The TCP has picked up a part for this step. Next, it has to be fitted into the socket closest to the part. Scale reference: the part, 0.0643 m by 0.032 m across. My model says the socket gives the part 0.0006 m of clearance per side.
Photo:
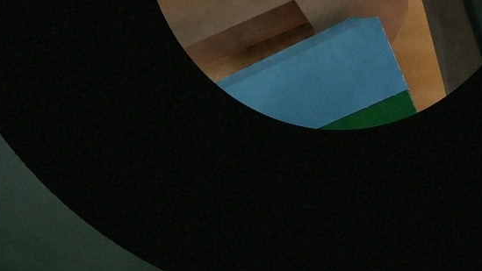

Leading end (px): (267,90)
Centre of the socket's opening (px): (194,80)
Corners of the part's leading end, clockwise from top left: (137,117), (363,9), (387,66), (193,154)
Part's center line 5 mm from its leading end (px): (272,107)
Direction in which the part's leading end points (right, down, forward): [-0.27, -0.89, 0.38]
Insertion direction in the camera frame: [-0.28, -0.94, 0.21]
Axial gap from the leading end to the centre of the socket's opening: 6.8 mm
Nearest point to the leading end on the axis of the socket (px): (201,104)
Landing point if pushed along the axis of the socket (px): (260,67)
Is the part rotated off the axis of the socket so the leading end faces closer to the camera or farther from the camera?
Farther
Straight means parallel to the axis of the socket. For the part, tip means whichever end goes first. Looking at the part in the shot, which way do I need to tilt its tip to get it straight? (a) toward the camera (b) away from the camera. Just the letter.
a
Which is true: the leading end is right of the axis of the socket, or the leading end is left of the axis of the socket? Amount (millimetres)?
Right, 17.1 mm
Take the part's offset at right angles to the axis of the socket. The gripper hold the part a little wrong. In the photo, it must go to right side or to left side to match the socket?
Left side
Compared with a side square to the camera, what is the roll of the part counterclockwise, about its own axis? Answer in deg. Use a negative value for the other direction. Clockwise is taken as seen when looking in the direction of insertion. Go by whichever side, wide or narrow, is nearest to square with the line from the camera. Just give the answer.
+14
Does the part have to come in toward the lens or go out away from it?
in
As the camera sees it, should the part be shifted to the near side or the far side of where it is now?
the near side
